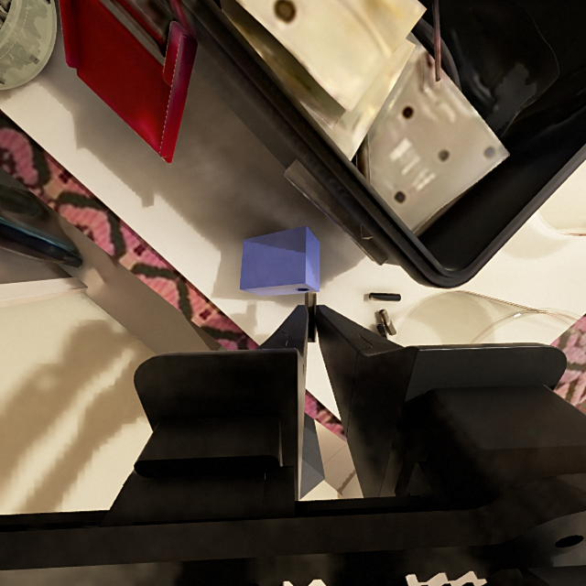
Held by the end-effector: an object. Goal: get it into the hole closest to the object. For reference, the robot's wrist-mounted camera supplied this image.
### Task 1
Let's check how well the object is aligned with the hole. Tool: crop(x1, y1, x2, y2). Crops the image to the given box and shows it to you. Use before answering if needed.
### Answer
crop(260, 250, 360, 350)
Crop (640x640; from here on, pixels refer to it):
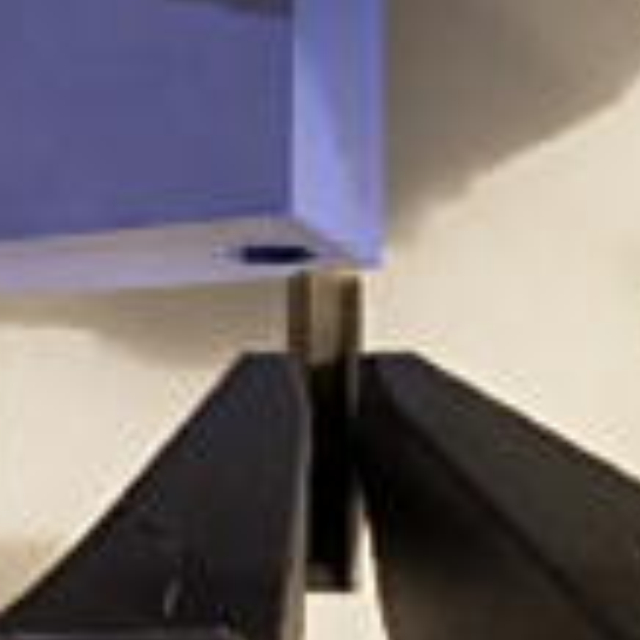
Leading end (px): (324, 274)
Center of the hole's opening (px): (270, 255)
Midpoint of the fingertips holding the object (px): (313, 414)
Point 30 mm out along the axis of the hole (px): (264, 607)
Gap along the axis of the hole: 2.6 mm
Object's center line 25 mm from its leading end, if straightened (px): (322, 580)
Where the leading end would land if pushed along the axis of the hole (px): (325, 244)
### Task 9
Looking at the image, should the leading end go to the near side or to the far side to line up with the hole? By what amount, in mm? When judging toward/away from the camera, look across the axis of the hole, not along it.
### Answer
Unclear from this view: somewhere between 1.0 mm to the near side and 9.0 mm to the far side. A closer look or another angle would help.
